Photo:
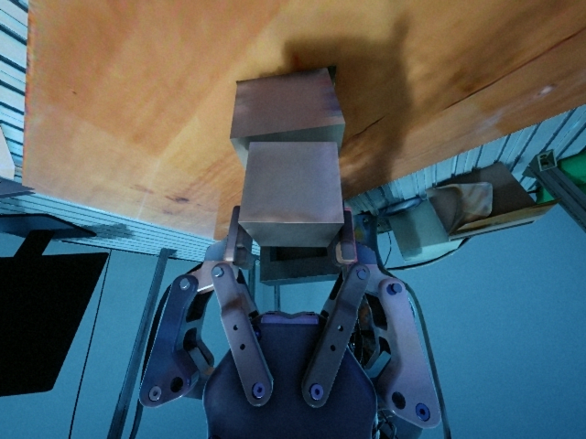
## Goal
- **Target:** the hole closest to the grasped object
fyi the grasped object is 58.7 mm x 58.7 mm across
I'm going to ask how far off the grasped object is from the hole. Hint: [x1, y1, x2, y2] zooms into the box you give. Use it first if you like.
[220, 150, 370, 300]
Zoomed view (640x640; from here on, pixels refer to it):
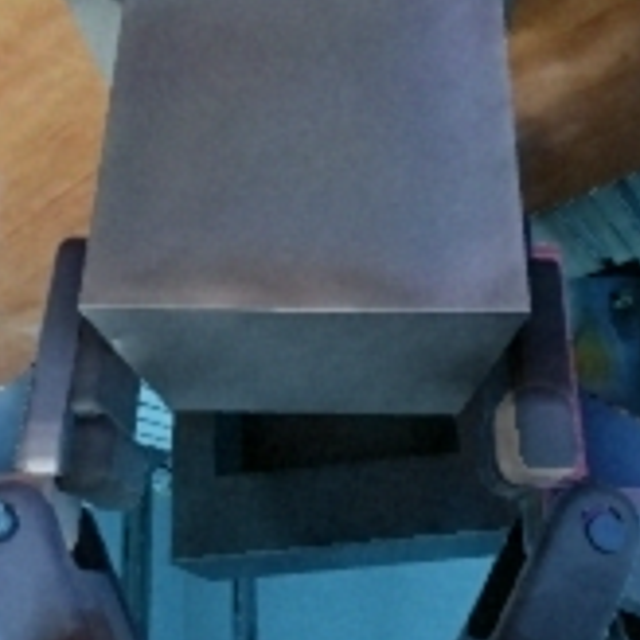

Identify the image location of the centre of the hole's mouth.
(326, 350)

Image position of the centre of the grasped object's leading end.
(315, 279)

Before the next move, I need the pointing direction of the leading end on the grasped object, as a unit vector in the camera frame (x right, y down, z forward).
[0.02, 0.37, 0.93]

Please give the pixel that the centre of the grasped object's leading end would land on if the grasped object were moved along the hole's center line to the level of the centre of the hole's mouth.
(333, 349)

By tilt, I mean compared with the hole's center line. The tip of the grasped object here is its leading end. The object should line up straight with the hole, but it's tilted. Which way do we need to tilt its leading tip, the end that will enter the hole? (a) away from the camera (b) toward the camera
b

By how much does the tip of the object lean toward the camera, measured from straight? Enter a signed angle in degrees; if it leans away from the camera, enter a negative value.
-6°

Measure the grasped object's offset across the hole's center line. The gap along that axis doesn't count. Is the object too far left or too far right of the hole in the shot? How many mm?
Right, 2.0 mm

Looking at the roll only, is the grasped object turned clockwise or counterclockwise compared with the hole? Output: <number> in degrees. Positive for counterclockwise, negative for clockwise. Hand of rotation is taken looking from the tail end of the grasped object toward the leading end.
-6
